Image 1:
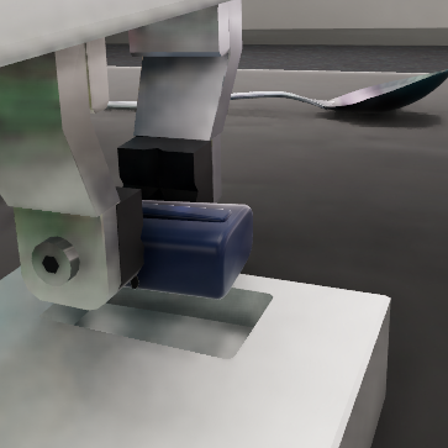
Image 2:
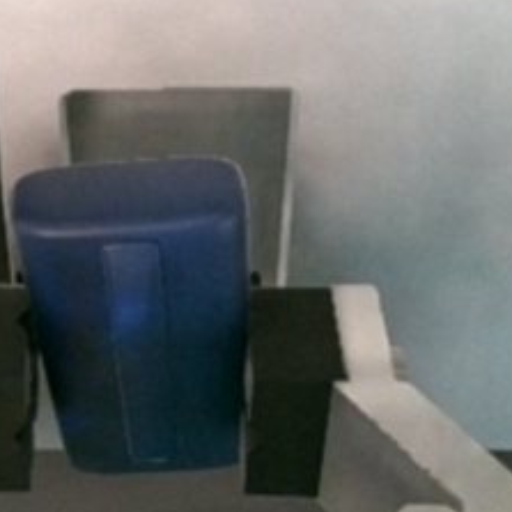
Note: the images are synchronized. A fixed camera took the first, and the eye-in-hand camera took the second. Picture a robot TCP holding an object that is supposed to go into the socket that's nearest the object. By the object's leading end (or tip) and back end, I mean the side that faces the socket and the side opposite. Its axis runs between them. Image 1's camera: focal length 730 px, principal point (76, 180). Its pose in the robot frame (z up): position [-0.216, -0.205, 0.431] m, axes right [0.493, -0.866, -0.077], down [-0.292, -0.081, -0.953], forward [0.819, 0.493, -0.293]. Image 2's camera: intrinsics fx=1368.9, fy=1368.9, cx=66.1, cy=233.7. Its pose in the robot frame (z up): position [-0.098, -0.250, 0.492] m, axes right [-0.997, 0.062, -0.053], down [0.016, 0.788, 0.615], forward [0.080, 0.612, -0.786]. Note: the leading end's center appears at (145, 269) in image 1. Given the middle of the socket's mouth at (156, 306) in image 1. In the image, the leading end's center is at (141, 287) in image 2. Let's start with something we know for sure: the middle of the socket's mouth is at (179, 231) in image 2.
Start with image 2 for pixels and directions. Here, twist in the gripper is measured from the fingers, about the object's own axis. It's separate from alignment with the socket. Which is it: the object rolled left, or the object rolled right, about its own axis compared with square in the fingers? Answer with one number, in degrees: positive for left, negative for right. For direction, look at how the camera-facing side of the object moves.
+6
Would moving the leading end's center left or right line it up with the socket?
Right
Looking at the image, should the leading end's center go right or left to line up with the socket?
Right
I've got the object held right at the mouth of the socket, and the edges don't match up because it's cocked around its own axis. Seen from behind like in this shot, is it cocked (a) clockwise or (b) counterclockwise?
b
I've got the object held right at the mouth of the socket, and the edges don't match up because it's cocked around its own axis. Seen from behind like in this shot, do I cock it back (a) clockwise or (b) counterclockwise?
a
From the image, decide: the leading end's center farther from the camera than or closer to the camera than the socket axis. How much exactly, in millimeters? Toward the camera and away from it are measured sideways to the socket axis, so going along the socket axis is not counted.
Farther, 4.0 mm
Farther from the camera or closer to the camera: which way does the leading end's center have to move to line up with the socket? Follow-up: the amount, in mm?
Closer, 4.0 mm
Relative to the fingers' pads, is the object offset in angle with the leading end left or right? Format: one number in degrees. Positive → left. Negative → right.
-1
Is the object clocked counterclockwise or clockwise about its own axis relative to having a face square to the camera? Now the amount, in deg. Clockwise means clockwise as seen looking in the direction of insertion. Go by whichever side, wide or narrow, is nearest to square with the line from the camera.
Counterclockwise, 6°
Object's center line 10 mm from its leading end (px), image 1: (143, 223)
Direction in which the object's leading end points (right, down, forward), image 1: [0.07, 0.95, 0.29]
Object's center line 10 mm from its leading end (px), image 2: (139, 344)
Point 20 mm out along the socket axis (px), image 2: (181, 347)
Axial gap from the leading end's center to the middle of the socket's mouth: 5.4 mm
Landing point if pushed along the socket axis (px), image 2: (141, 258)
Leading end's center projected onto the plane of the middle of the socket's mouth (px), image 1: (147, 293)
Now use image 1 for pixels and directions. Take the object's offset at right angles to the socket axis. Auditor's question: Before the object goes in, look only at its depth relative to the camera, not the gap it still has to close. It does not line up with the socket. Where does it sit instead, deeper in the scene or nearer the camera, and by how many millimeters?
Deeper in the scene, 5.8 mm
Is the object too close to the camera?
No.
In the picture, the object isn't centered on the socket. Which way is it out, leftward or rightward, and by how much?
Leftward, 1.6 mm
